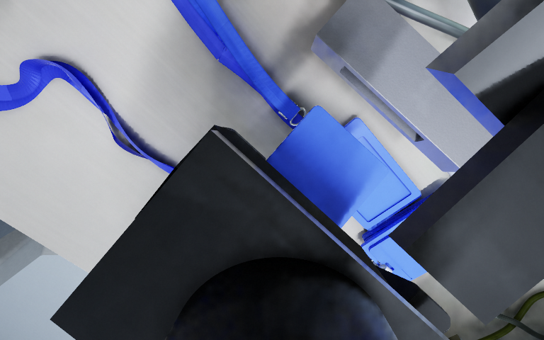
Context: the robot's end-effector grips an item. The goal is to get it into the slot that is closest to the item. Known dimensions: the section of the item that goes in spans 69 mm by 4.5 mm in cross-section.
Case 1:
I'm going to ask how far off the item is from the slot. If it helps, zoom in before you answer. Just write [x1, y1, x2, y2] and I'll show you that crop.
[260, 60, 440, 240]
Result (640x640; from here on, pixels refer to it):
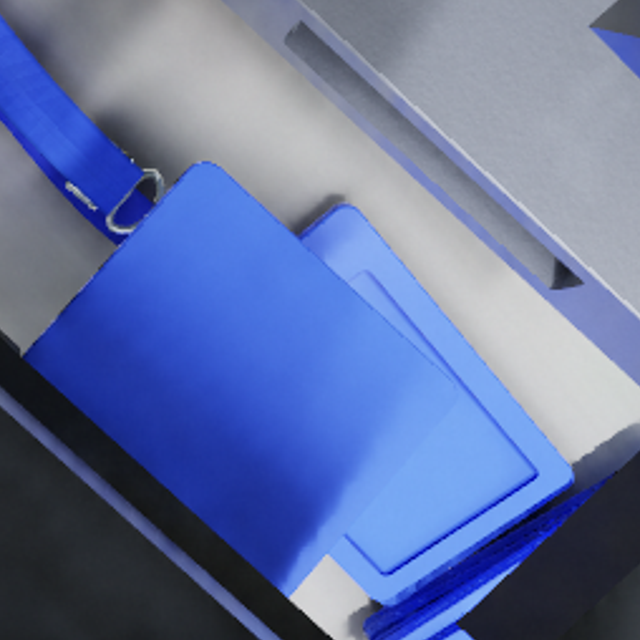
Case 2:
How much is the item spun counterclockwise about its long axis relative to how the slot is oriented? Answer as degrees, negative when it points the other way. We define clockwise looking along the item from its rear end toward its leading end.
-1
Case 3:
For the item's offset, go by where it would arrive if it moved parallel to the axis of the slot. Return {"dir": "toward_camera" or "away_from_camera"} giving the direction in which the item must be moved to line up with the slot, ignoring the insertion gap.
{"dir": "away_from_camera"}
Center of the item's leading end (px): (333, 274)
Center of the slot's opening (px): (430, 160)
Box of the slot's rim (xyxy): [281, 18, 586, 291]
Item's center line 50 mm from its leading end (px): (162, 469)
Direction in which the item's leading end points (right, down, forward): [0.66, -0.75, 0.02]
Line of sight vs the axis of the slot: 62°
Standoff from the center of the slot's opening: 30.2 mm
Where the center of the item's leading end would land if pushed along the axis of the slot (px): (435, 158)
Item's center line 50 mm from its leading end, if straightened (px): (161, 467)
